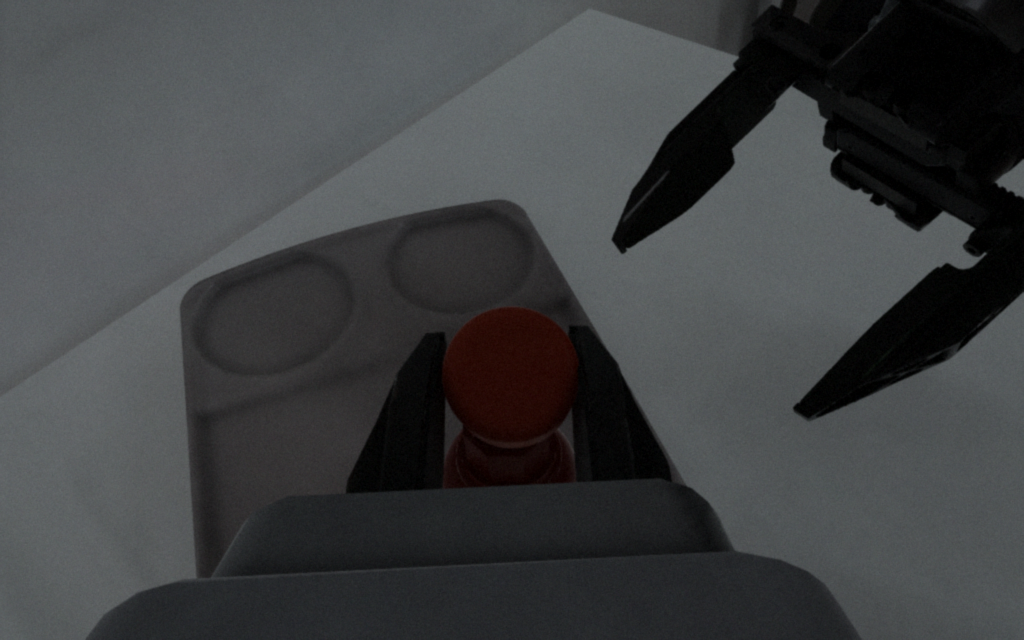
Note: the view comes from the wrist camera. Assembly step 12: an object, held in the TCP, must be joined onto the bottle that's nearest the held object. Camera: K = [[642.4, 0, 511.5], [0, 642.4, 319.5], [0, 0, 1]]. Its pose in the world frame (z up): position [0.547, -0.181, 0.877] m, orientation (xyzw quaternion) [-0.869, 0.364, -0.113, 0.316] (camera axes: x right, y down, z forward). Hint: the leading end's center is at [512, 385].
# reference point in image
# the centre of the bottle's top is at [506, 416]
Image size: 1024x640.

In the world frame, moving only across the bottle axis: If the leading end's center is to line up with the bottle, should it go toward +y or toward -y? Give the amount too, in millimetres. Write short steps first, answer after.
Move to the right ≈ -2.1 mm, along [0.75, -0.66, 0.00]
Move further from the camera ≈ 3.0 mm, along [0.66, 0.75, 0.00]
y: -2.1 × -0.66 + 3.0 × 0.75 = 3.6 mm
Final answer: +y, 3.6 mm
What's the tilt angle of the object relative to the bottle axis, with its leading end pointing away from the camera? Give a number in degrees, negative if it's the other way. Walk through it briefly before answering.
If it were straight, the object would be seen about 33° from end-on
It's seen about 9° from end-on
Its back end leans 33 - 9 = 24° nearer to the camera, so its leading end points further from the camera
Final answer: 24
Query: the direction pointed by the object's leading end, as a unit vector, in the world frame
[0.28, 0.30, -0.91]
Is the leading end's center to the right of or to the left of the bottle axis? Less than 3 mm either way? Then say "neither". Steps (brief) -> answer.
Leading end at [512, 385], bottle at [506, 416]
Gap along the axis ≈ 19.7 mm
Pushed straight on, it lands at [514, 425]
Its miss has a component of 7.7 px to the right
Scale that way ≈ 3.68 px/mm
Offset = 7.7 / 3.68 = 2.1 mm
Final answer: neither
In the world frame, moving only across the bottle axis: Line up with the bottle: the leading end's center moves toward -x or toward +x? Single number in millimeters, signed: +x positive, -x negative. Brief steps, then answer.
Move to the right ≈ -2.1 mm, along [0.75, -0.66, 0.00]
Move further from the camera ≈ 3.0 mm, along [0.66, 0.75, 0.00]
x: -2.1 × 0.75 + 3.0 × 0.66 = 0.4 mm
Final answer: 0.4
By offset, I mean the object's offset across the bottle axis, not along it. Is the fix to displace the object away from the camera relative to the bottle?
Yes
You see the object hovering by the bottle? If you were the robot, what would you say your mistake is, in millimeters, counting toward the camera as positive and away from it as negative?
+3.0 mm
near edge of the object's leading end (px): [517, 448]
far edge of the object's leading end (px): [507, 326]
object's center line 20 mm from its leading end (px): [510, 370]
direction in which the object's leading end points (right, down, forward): [0.02, 0.26, 0.96]
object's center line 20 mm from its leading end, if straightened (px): [509, 336]
